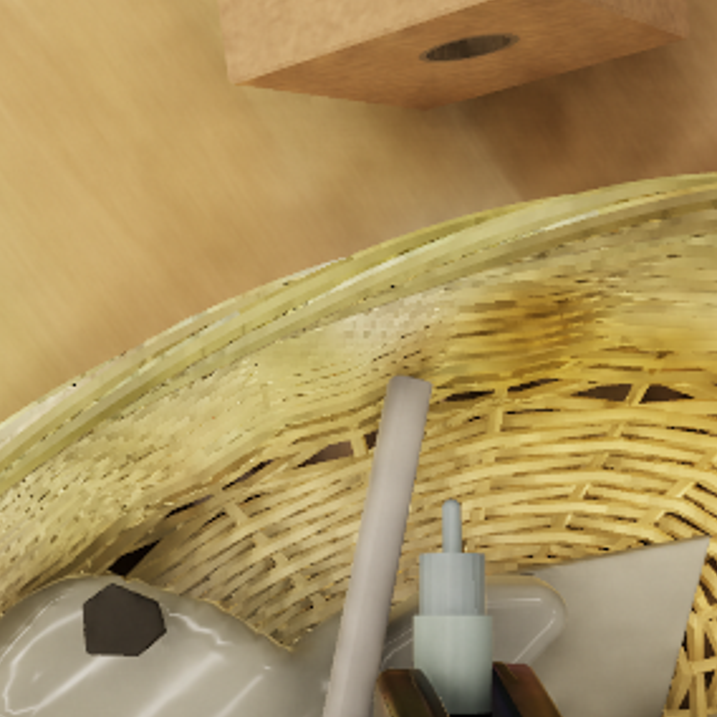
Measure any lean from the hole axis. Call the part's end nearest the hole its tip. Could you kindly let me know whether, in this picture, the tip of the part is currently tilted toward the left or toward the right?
The tip is tilted toward the right.
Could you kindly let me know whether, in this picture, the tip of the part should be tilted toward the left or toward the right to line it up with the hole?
The tip should be tilted toward the left.
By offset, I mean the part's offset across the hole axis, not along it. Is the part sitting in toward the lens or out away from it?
in
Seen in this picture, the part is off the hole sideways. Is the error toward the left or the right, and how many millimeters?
Toward the left, 9.2 mm
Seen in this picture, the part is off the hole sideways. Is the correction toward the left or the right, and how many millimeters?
Toward the right, 9.2 mm
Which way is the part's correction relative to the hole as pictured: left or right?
Right
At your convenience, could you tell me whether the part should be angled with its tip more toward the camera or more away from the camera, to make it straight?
Toward
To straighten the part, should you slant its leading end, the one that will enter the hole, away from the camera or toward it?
toward
